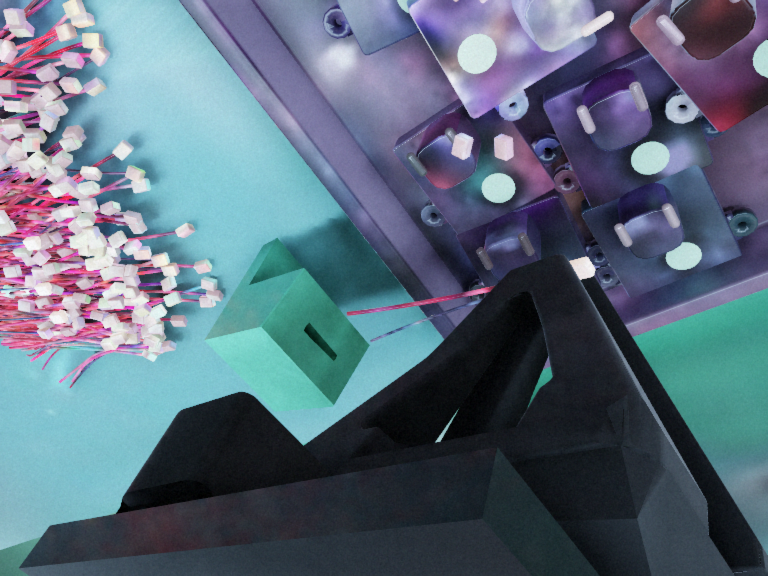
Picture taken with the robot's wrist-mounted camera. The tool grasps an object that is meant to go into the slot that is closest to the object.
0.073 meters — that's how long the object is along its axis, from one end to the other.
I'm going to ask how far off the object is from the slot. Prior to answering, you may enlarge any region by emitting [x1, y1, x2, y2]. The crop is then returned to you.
[210, 180, 480, 450]
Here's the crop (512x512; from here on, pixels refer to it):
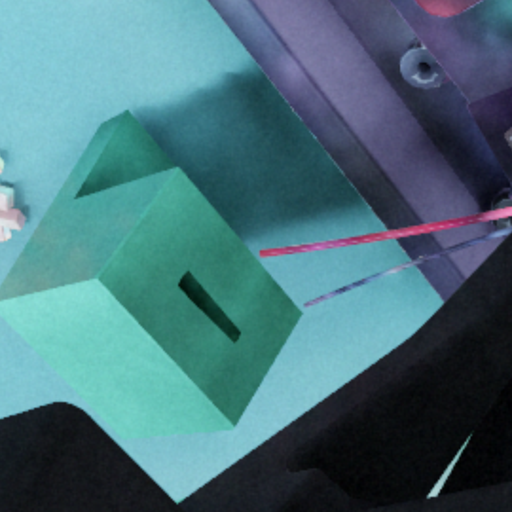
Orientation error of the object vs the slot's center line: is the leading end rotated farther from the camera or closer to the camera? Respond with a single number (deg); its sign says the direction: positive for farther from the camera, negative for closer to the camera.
-3
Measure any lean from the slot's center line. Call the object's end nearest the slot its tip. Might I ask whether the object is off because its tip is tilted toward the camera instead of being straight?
Yes
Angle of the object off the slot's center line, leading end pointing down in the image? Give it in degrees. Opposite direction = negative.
2
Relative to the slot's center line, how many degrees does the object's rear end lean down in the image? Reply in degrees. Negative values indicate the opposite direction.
-2
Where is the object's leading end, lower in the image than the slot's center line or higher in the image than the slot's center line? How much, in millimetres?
higher, 2.3 mm
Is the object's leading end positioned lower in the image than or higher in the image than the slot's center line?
higher
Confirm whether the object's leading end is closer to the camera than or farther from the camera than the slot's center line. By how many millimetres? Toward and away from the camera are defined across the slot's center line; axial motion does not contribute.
farther, 2.1 mm
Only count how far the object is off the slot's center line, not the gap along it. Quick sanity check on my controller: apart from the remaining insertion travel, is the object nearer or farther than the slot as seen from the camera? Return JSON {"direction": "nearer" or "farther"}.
{"direction": "farther"}
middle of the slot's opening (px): [210, 308]
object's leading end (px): [283, 279]
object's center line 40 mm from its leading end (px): [495, 226]
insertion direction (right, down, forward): [-0.71, 0.18, 0.69]
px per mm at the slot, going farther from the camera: 4.8
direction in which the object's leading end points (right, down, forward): [-0.73, 0.22, 0.65]
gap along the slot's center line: 15.7 mm
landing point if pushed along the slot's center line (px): [217, 292]
